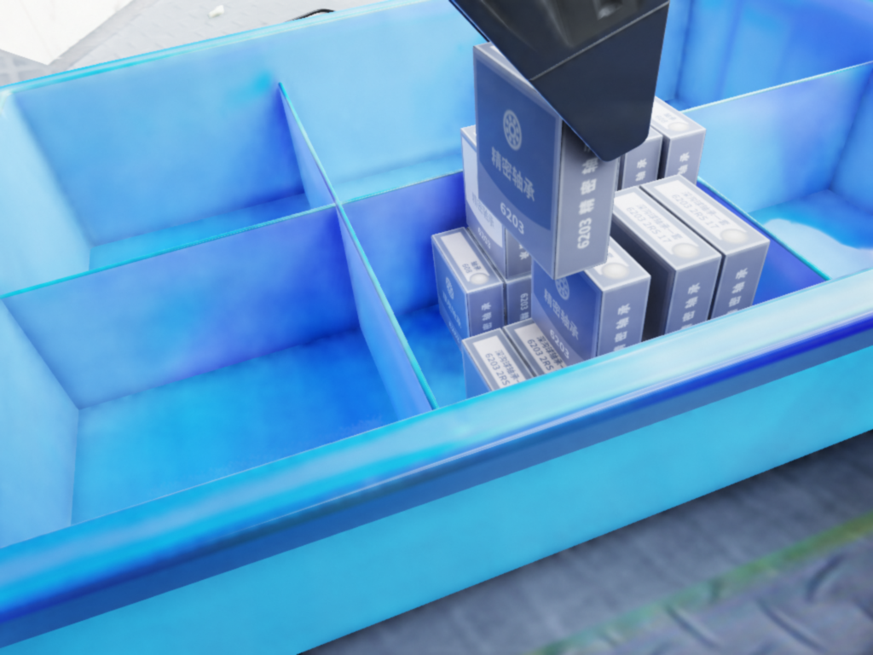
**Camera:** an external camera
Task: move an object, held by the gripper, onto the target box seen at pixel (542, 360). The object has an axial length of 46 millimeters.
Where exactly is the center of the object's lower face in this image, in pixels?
[537, 229]
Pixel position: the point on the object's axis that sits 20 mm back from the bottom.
[539, 164]
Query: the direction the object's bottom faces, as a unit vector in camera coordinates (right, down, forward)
[0.07, 0.74, 0.67]
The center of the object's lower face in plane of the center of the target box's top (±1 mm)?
no
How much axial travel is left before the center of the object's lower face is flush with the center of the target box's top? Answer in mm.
58.9 mm
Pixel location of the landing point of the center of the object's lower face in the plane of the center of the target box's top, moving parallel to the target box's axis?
[536, 375]
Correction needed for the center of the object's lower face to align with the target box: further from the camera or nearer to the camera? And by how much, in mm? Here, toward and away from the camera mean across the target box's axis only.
7.2 mm further
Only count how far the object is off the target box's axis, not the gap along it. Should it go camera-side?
No.
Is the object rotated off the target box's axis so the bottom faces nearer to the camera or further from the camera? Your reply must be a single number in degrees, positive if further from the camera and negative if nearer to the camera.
1
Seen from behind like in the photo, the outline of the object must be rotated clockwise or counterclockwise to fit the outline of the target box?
clockwise
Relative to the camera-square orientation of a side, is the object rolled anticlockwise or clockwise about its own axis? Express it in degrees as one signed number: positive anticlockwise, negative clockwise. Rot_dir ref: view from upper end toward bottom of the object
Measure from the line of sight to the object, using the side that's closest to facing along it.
30
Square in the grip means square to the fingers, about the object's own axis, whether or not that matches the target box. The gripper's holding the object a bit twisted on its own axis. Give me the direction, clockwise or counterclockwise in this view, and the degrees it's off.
Counterclockwise, 7°
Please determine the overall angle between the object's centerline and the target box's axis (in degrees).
1
